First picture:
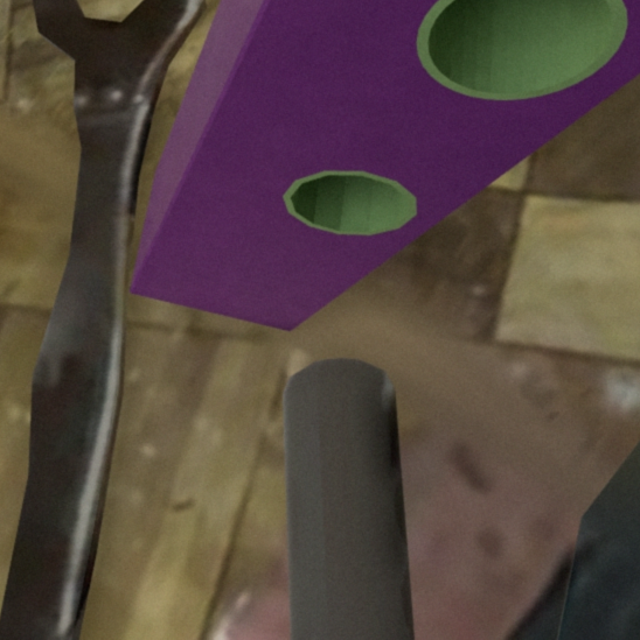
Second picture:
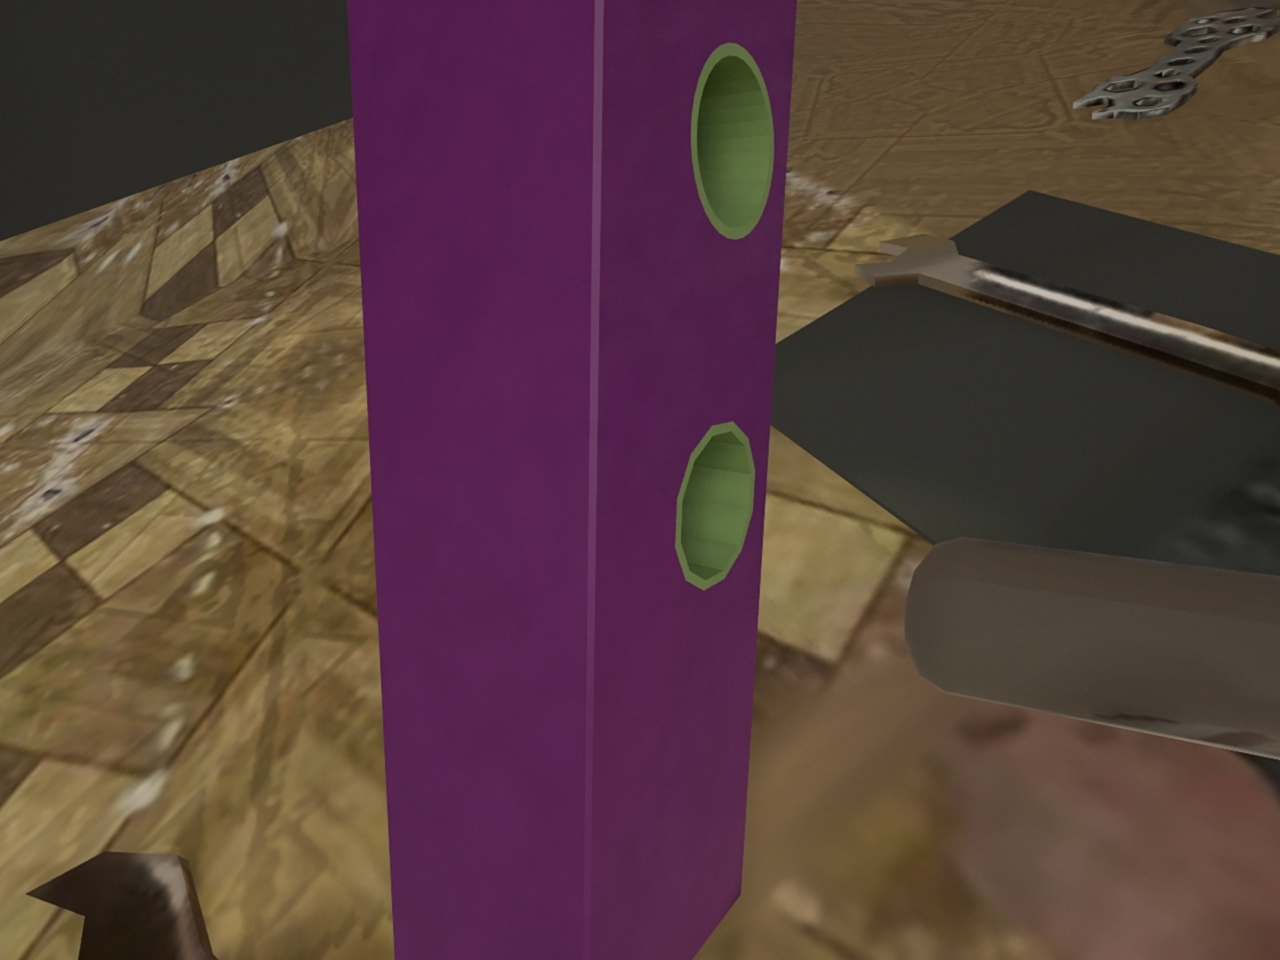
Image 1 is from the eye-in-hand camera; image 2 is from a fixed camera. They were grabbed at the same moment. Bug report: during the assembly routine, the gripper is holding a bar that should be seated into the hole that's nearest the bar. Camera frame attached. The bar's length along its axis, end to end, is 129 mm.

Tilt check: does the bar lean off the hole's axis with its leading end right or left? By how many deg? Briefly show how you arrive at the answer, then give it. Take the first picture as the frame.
Leading end at (337, 360)
30 mm back along its center line: (346, 536)
If it were straight, that would be at (318, 533)
The difference has a component of 28.1 px right
At about 6.14 px/mm, that's 28.1 / 6.14 = 4.6 mm
Its back end leans asin(4.6 / 30) = 9° that way, so its leading end points left
=> Left, 9°
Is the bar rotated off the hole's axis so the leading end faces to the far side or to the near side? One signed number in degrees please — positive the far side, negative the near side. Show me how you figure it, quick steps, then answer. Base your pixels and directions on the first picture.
If it were straight, the bar would be seen about 74° from end-on
It's seen about 78° from end-on
Its back end leans 78 - 74 = 4° to the far side, so its leading end points to the near side
=> -4
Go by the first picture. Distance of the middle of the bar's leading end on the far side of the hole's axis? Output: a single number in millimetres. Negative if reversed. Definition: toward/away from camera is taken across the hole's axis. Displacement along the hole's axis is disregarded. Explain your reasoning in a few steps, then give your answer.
The first picture: leading end at (337, 360), hole at (349, 205)
The second picture: leading end at (903, 605), hole at (718, 505)
Let g be the gap along the axis, d the offset away from the first picture's camera, and s the offset to the right in the first picture
s ≈ 1.0 mm
In the first picture it looks 27.4 mm out along the axis: 0.88 g + 0.48 d = 27.4
In the second picture it looks 8.5 mm across the axis (down is positive): 0.79 d - 0.61 s = 8.5
Solving: g = 24.8 mm, d = 11.5 mm
=> 11.5
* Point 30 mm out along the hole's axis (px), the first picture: (330, 369)
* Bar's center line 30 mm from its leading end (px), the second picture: (1176, 652)
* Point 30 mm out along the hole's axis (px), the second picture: (943, 546)
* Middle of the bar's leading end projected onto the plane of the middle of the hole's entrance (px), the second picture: (731, 567)
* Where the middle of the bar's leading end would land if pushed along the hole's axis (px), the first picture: (351, 234)
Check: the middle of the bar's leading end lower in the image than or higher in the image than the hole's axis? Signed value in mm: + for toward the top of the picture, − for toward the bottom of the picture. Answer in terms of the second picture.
-8.2
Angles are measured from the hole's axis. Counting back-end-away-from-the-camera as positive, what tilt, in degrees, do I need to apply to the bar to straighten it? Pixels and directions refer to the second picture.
-9 degrees
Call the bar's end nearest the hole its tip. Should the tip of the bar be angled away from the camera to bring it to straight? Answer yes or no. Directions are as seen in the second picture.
yes
